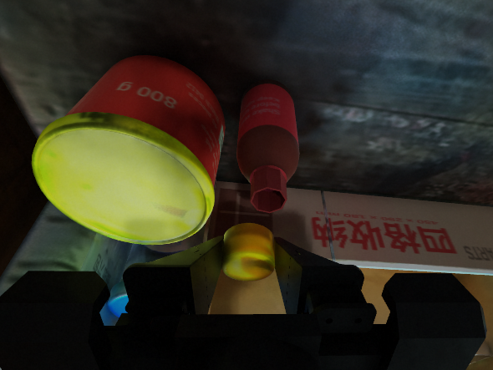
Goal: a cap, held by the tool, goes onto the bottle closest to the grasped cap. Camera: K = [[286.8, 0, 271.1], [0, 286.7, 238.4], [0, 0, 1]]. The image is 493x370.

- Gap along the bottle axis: 37.8 mm
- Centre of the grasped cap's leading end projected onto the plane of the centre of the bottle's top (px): [250, 197]
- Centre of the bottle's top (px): [268, 200]
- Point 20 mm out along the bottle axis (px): [268, 220]
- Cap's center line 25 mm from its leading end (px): [248, 268]
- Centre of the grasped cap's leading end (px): [249, 236]
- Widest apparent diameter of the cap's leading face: 48 px
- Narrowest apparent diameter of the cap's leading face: 29 px
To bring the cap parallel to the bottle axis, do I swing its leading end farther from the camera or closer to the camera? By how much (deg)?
0 degrees
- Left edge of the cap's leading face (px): [225, 236]
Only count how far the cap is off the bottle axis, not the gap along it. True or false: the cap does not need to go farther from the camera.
False
